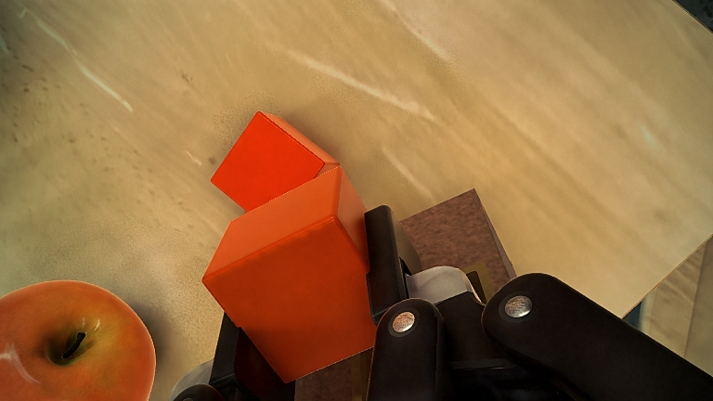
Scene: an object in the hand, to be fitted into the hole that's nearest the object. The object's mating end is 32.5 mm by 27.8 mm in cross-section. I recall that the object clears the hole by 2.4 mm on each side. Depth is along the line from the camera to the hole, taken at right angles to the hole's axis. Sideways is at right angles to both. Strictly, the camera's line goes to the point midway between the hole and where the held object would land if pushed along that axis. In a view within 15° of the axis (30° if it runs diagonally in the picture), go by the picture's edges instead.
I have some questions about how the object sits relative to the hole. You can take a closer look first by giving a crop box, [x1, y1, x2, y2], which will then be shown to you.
[180, 21, 560, 401]
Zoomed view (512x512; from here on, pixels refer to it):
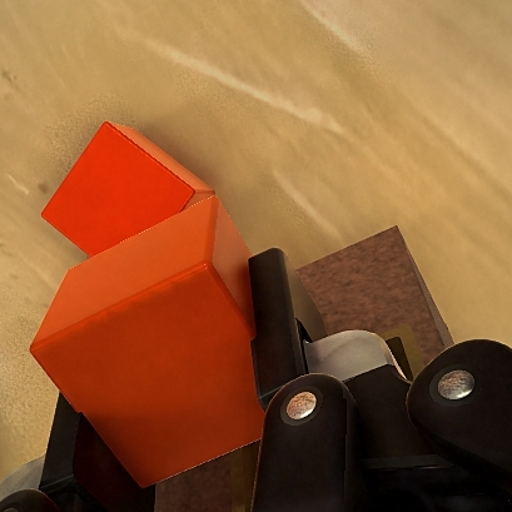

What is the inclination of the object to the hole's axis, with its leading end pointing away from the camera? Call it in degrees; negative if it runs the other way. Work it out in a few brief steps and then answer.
Leading end at (223, 407)
30 mm back along its center line: (136, 277)
If it were straight, that would be at (135, 291)
The difference has a component of 12.8 px away from the camera
At about 2.86 px/mm, that's 12.8 / 2.86 = 4.5 mm
Its tail end leans asin(4.5 / 30) = 9° that way, so its leading end points toward the camera
Final answer: -9

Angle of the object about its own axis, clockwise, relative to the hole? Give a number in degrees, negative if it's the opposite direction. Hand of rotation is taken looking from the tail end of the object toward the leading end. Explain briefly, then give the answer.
Across its leading end, its midline runs from (147, 440) to (303, 372)
Matched to the hole, that would run from (147, 439) to (303, 373)
So it's rolled about 1° counterclockwise
Final answer: -1

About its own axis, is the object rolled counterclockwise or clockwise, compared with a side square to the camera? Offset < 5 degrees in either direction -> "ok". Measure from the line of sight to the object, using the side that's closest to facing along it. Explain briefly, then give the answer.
Across its leading end, its midline runs from (147, 440) to (303, 372)
Square to the camera, that would run from (148, 460) to (296, 356)
So it's rolled about 22° clockwise
Final answer: clockwise
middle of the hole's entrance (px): (327, 425)
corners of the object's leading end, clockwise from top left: (156, 396), (299, 331), (308, 421), (137, 494)
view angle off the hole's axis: 45 degrees
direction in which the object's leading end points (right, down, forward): [0.48, 0.80, 0.36]
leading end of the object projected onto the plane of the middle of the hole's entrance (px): (267, 465)
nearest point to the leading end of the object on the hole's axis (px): (287, 365)
